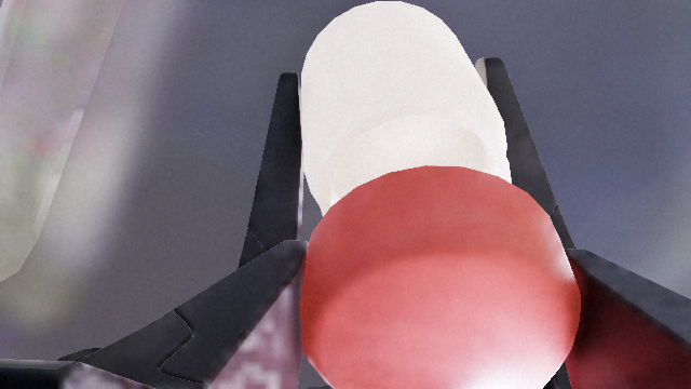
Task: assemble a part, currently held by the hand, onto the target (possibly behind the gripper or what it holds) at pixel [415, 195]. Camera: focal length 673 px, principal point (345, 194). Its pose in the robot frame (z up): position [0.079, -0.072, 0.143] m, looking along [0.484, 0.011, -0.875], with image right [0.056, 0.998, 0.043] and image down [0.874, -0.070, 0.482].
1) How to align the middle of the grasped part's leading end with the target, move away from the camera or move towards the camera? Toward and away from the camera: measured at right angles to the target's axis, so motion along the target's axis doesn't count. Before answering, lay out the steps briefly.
Leading end at (431, 274), target at (415, 195)
Gap along the axis ≈ 13.8 mm
Pushed straight on, it lands at (419, 230)
Its miss has a component of 35.1 px away from the camera
Scale that way ≈ 4.78 px/mm
Offset = 35.1 / 4.78 = 7.3 mm
Answer: Towards

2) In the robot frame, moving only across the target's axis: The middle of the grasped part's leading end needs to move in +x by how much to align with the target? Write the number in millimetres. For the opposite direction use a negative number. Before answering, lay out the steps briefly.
Move right ≈ 0.9 mm, along [-0.22, 0.98, 0.00]
Move away from the camera ≈ -7.3 mm, along [0.98, 0.22, 0.00]
x: 0.9 × -0.22 + -7.3 × 0.98 = -7.4 mm
Answer: -7.4

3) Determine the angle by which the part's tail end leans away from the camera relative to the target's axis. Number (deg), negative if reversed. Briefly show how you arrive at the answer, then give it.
Leading end at (431, 274)
10 mm back along its center line: (436, 318)
If it were straight, that would be at (441, 313)
The difference has a component of 3.2 px away from the camera
At about 5.17 px/mm, that's 3.2 / 5.17 = 0.6 mm
Its tail end leans asin(0.6 / 10) = 3° that way, so its leading end points towards the camera
Answer: 3

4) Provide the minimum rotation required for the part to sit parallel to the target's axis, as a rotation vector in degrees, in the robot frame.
[-5, -5, 0]

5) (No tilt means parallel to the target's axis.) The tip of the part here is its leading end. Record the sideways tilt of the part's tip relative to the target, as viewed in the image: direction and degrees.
Right, 6°

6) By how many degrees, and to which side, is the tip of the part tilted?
6° to the right
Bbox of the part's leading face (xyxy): [304, 165, 562, 363]
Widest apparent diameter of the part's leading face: 259 px
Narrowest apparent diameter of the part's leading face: 198 px
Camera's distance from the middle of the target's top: 11.9 cm
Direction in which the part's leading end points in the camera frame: [0.03, -0.56, 0.83]
